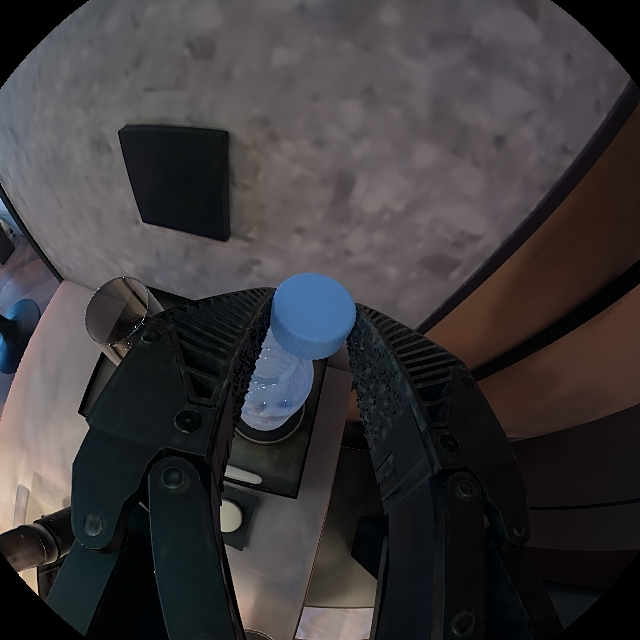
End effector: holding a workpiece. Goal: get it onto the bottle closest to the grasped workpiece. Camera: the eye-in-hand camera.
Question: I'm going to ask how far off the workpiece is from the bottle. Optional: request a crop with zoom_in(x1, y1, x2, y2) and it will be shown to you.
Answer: zoom_in(200, 260, 390, 450)
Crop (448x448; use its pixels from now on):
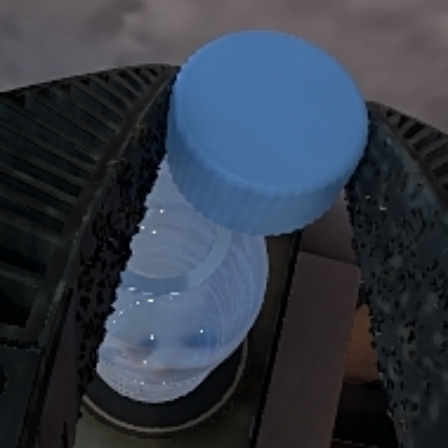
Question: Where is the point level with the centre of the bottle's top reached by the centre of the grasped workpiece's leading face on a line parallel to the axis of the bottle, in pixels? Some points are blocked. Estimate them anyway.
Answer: [232, 216]
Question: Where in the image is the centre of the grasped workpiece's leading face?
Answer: [257, 151]
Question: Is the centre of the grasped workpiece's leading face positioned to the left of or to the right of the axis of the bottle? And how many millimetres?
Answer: right, 14.8 mm
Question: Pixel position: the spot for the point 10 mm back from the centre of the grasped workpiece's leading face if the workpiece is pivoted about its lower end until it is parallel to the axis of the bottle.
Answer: [268, 122]
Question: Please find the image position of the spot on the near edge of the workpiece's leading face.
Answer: [241, 234]
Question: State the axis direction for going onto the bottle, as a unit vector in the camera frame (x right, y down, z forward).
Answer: [-0.20, 0.46, 0.86]
